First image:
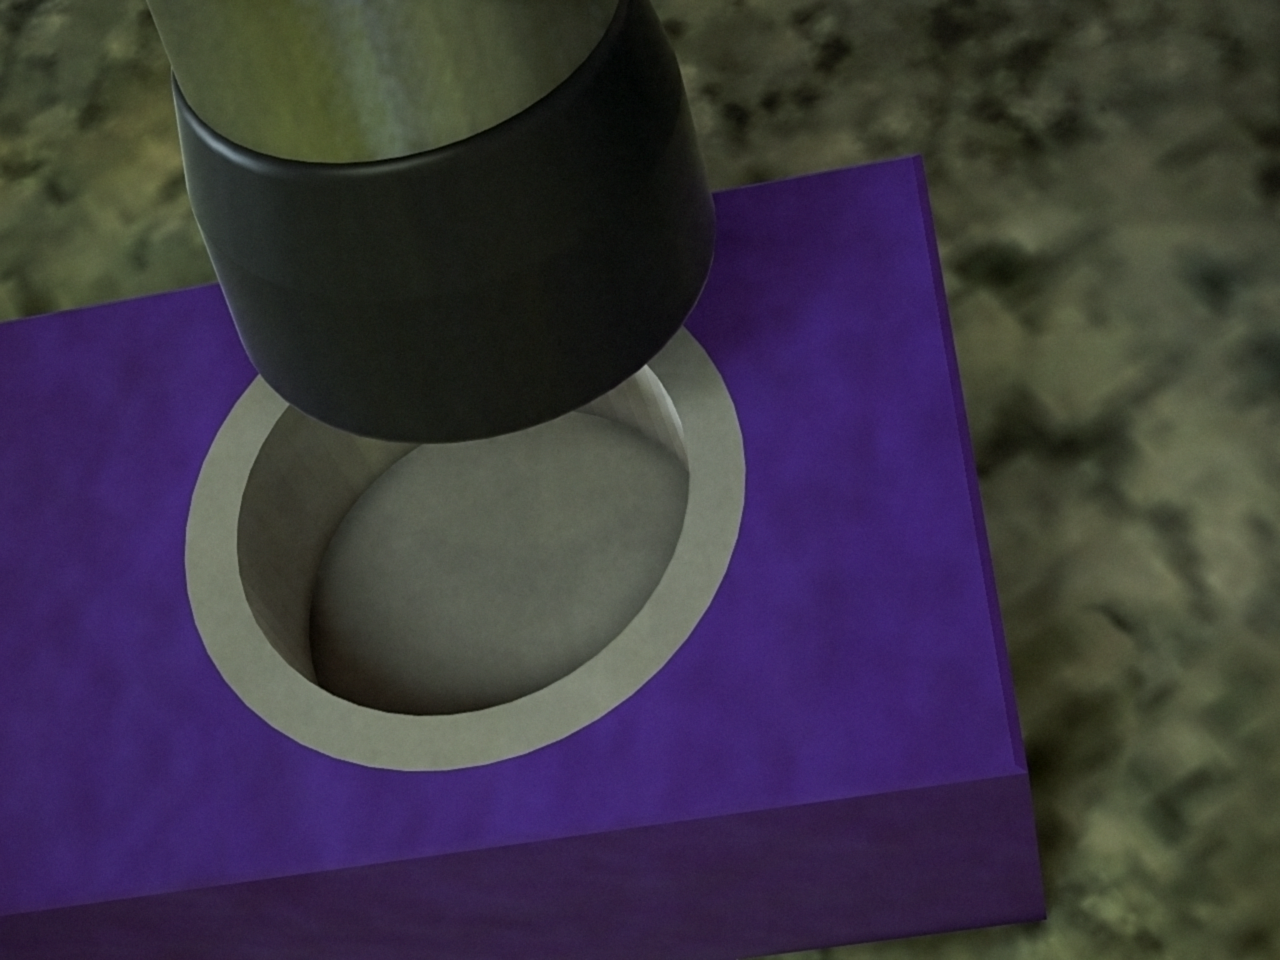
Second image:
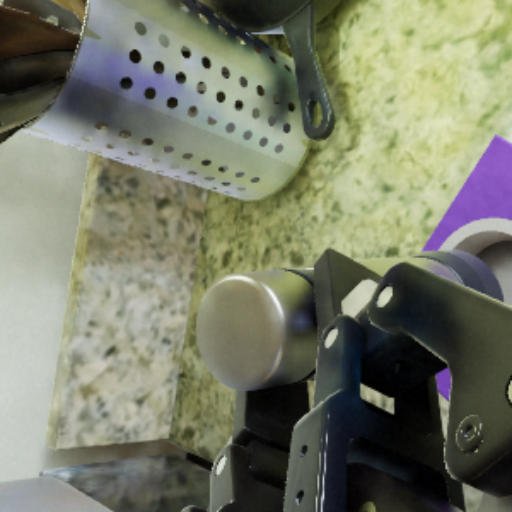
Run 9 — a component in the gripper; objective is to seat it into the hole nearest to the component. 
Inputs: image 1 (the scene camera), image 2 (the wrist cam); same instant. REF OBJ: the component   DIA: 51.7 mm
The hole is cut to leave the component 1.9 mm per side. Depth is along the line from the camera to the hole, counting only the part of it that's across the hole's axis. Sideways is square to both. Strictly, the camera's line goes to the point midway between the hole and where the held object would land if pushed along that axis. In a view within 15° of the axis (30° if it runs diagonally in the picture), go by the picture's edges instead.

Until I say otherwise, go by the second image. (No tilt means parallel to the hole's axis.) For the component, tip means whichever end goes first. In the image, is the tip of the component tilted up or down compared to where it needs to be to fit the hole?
up
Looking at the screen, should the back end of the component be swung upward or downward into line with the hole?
upward
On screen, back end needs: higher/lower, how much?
Higher, 6°
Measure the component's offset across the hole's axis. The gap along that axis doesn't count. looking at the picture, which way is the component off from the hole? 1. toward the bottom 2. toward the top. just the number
1
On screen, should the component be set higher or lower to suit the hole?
higher
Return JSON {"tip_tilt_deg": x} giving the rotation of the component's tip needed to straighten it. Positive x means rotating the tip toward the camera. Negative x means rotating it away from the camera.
{"tip_tilt_deg": 8}
